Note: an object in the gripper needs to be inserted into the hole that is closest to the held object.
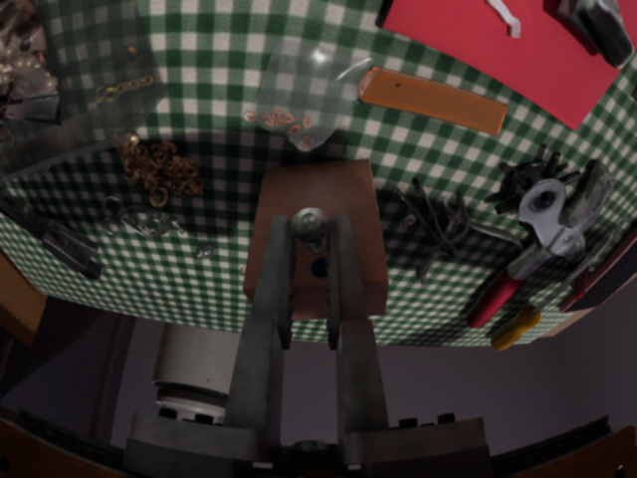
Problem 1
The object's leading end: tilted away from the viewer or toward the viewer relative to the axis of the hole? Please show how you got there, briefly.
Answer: Leading end at (316,244)
10 mm back along its center line: (311,229)
If it were straight, that would be at (311,225)
The difference has a component of 3.6 px toward the viewer
At about 2.37 px/mm, that's 3.6 / 2.37 = 1.5 mm
Its back end leans asin(1.5 / 10) = 9° that way, so its leading end points away from the viewer
Answer: away

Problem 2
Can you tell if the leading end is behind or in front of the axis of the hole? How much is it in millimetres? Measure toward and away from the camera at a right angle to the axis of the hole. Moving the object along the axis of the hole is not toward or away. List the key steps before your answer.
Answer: Leading end at (316,244), hole at (322,267)
Gap along the axis ≈ 14.8 mm
Pushed straight in, it lands at (321,268)
Its miss has a component of 0.2 px toward the viewer
Scale that way ≈ 2.19 px/mm
Offset = 0.2 / 2.19 = 0.1 mm
Answer: 0.1 mm in front
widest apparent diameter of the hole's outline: 21 px
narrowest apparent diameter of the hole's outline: 17 px
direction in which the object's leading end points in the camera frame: [0.13, 0.49, 0.86]
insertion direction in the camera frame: [0.13, 0.62, 0.77]
